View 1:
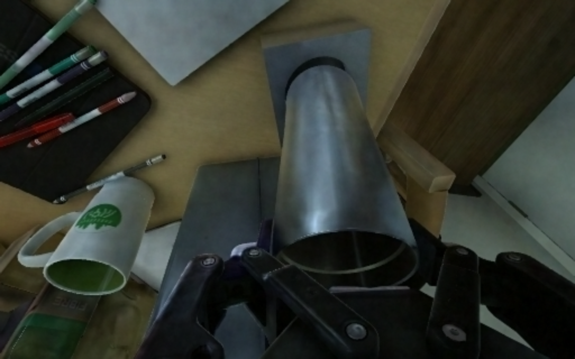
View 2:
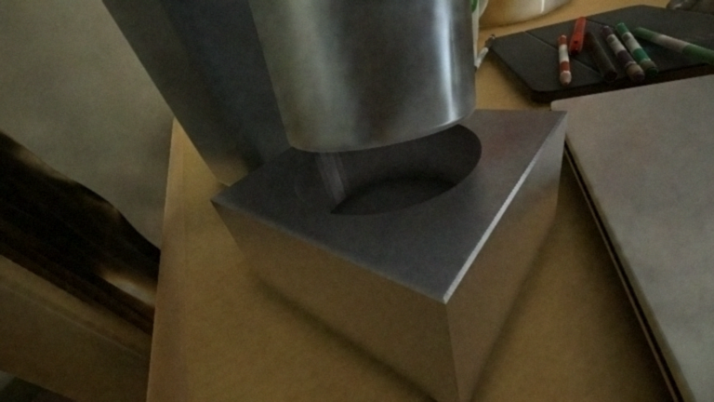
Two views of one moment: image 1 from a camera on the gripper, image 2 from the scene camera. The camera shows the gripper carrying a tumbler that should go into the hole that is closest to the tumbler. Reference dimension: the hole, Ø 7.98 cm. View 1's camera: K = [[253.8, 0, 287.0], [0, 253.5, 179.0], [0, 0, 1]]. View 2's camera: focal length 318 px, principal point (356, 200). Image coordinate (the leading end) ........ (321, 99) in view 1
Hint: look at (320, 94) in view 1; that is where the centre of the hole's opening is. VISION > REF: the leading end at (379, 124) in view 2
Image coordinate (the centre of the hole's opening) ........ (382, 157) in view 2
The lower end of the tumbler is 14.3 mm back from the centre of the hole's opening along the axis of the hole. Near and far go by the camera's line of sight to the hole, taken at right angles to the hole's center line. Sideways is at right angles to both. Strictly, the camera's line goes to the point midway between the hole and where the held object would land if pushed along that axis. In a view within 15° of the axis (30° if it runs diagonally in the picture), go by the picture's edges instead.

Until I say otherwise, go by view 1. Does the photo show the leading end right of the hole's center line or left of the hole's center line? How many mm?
1.4 mm left

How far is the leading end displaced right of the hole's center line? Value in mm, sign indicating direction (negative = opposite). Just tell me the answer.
-1.4

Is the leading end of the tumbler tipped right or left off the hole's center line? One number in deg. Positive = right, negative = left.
10

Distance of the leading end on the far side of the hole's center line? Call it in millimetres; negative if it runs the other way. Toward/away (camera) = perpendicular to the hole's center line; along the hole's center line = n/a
-1.2
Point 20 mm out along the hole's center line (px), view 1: (324, 102)
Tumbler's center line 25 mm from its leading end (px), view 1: (323, 112)
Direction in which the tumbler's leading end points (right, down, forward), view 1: [0.03, -0.71, 0.70]
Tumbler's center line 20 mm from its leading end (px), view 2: (370, 72)
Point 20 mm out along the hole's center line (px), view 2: (372, 113)
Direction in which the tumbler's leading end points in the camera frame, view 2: [0.19, 0.90, 0.40]
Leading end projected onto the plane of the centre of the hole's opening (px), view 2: (386, 155)
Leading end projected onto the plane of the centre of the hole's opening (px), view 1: (318, 94)

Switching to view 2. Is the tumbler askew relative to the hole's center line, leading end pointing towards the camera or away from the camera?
Towards

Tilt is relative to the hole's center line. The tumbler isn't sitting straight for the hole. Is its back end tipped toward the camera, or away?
Away
